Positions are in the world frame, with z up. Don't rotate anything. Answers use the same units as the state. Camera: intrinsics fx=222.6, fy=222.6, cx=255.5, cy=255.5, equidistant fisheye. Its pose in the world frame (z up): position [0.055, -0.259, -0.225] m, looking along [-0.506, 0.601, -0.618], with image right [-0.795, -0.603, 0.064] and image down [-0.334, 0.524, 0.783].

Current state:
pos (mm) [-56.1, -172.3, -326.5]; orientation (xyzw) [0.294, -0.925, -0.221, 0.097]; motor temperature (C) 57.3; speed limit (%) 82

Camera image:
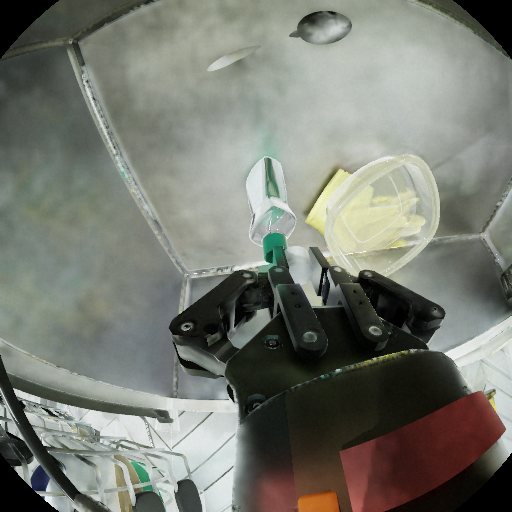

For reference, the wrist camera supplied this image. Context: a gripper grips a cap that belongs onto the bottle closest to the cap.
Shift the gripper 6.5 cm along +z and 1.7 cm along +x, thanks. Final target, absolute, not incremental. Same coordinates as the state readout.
[-39.1, -172.3, -261.5]
